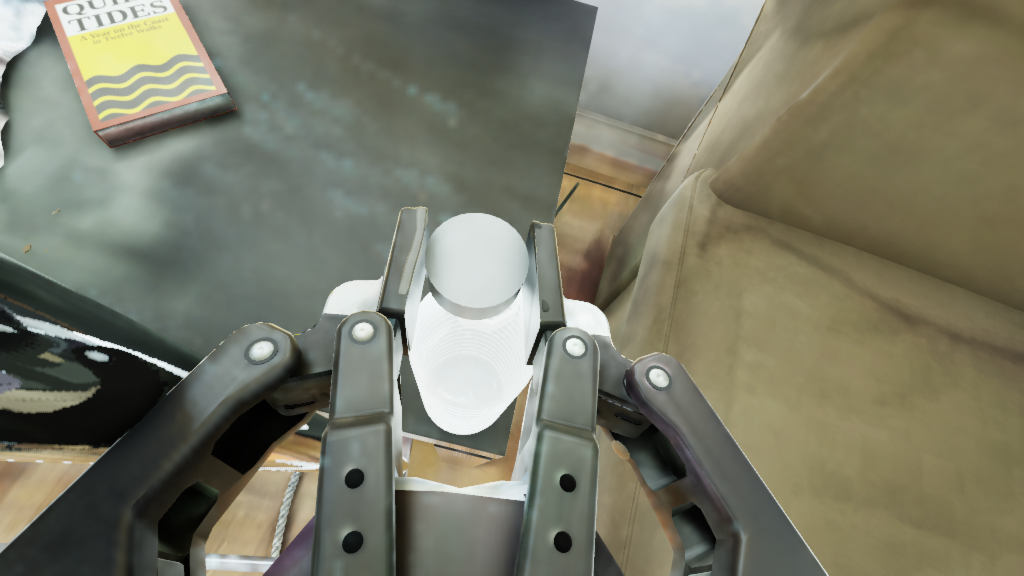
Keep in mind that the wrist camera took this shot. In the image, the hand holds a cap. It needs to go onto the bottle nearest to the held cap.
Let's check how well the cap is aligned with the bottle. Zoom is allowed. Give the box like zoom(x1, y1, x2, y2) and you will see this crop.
zoom(400, 190, 600, 390)
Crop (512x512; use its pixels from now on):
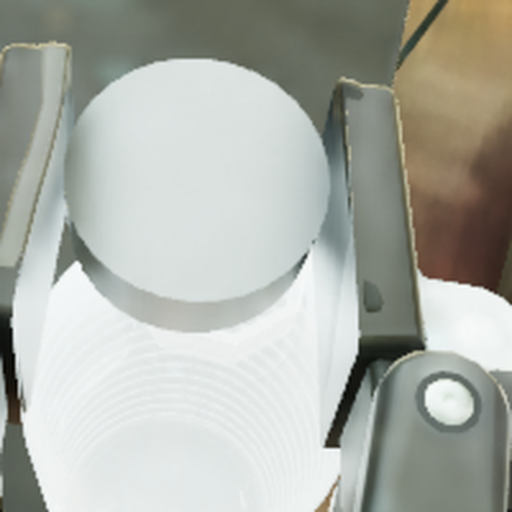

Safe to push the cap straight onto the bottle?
No. Swing the cap's top 3° farther from the camera, pivoting on its lower end. Shift the cap 4.4 mm right. Then guide it straight on.

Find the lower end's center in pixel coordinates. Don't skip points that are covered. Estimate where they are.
[192, 215]

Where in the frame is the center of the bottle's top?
[221, 254]

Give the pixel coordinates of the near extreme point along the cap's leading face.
[171, 331]

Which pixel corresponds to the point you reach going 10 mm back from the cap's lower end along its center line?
[197, 181]

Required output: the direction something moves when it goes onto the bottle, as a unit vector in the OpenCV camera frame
[-0.14, 0.41, 0.90]

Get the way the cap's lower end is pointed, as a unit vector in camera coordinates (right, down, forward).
[-0.14, 0.35, 0.93]

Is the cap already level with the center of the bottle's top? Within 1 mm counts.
No

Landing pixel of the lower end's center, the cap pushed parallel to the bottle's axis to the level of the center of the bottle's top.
[188, 247]
